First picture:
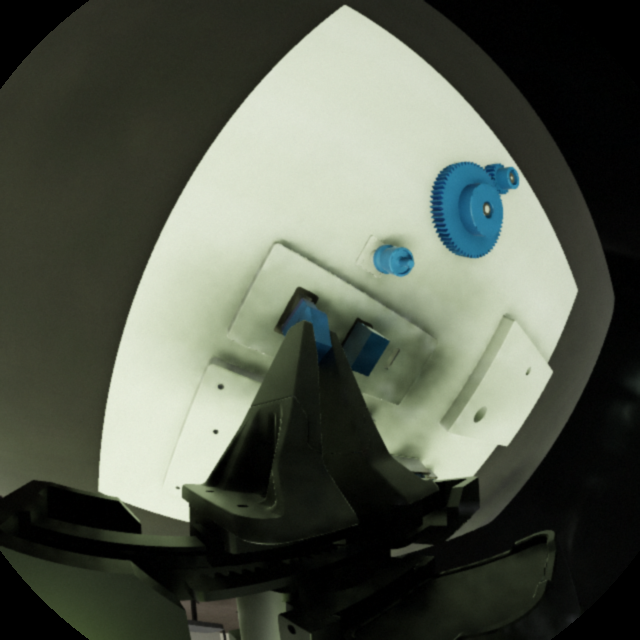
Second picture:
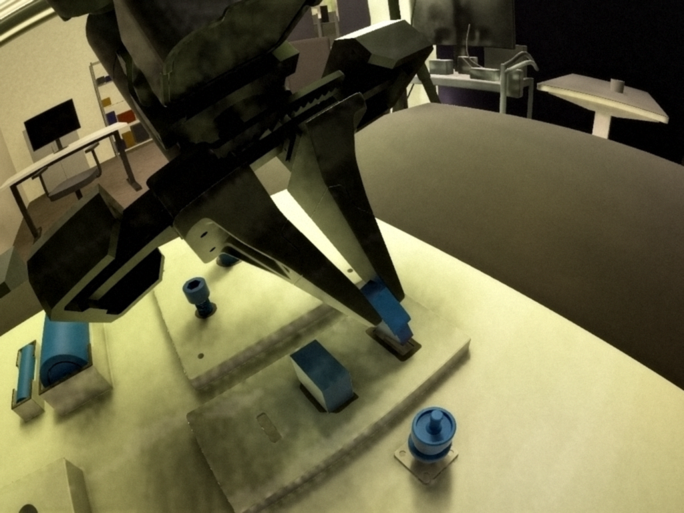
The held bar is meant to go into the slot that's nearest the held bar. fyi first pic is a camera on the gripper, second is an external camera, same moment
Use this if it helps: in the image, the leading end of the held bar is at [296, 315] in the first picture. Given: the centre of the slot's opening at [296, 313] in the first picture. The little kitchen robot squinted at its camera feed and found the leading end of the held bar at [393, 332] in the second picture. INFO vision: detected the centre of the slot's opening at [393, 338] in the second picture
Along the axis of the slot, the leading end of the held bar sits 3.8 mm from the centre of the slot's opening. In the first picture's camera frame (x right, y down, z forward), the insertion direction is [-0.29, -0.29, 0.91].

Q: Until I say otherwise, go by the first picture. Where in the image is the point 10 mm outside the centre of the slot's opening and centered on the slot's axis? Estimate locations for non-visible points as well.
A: [301, 319]

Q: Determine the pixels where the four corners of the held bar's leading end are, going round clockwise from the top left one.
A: [302, 297], [313, 302], [292, 332], [280, 328]

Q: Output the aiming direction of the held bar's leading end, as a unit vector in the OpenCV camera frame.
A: [-0.36, -0.57, 0.74]

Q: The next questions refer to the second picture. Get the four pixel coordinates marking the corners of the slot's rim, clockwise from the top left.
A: [371, 331], [384, 322], [415, 346], [402, 356]

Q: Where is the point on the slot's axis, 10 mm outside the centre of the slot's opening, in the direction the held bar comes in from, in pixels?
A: [392, 323]

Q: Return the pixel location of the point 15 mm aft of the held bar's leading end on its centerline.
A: [380, 309]

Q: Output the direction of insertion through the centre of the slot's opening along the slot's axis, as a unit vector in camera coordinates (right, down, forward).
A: [0.11, 0.80, 0.58]

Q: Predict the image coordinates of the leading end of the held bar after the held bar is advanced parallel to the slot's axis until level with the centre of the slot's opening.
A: [393, 337]

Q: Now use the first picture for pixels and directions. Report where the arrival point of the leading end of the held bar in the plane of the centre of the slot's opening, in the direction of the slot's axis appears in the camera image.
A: [295, 313]

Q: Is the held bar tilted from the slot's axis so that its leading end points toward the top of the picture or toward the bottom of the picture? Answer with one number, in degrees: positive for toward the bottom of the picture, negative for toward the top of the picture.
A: -19

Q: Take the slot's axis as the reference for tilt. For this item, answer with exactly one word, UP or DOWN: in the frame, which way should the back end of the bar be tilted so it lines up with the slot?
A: UP

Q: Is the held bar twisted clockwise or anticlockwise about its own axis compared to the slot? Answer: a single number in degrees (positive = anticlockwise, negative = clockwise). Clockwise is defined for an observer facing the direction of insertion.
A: 0
